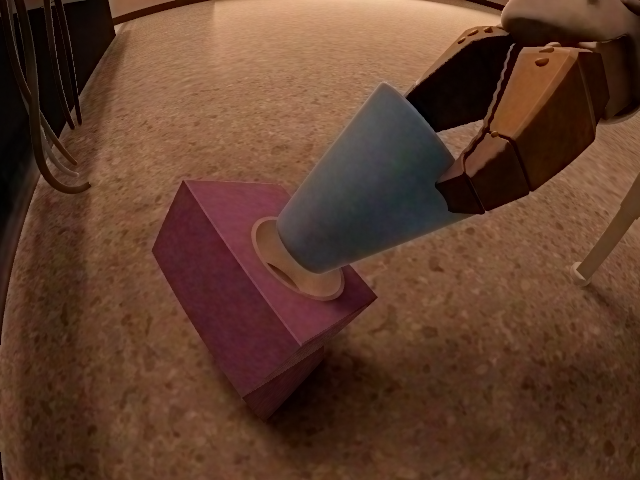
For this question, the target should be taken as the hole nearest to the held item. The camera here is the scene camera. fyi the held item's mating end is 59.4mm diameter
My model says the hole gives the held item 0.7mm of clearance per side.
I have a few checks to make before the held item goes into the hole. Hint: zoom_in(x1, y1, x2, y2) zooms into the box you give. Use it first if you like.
zoom_in(140, 30, 510, 400)
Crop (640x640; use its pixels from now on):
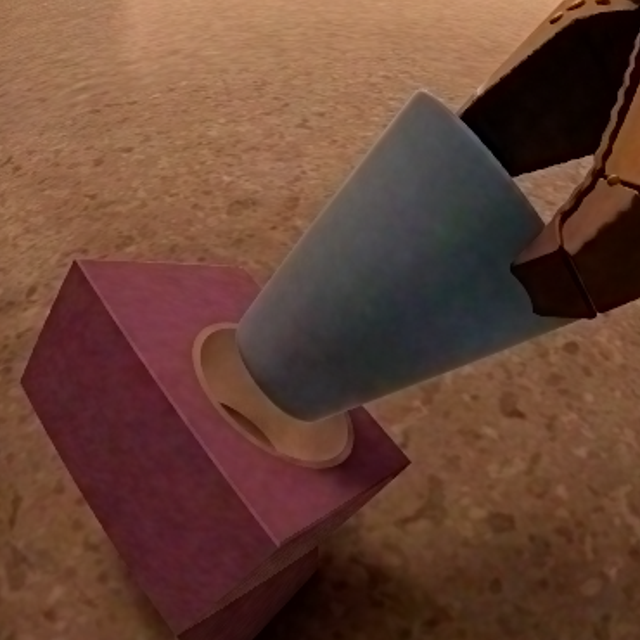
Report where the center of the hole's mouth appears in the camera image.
(277, 389)
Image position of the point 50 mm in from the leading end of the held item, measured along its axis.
(396, 281)
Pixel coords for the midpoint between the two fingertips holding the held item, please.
(459, 235)
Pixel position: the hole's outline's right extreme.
(345, 445)
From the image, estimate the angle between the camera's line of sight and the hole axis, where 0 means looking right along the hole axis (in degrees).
59°
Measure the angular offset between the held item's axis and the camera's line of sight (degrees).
66°
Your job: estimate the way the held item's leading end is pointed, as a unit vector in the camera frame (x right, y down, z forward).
[-0.75, 0.56, 0.35]
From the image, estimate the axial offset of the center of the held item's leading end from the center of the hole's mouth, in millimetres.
6.9 mm
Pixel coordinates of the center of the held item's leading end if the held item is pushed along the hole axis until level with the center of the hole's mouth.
(266, 385)
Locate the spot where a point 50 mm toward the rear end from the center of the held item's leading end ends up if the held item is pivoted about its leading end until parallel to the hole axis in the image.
(370, 259)
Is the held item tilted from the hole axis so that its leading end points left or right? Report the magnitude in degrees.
left, 12°
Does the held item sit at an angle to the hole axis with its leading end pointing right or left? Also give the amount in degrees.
left, 12°
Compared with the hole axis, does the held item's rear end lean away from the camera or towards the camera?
away
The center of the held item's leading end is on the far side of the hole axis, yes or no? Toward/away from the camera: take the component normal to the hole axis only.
no
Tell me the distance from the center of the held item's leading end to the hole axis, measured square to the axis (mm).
4.6 mm
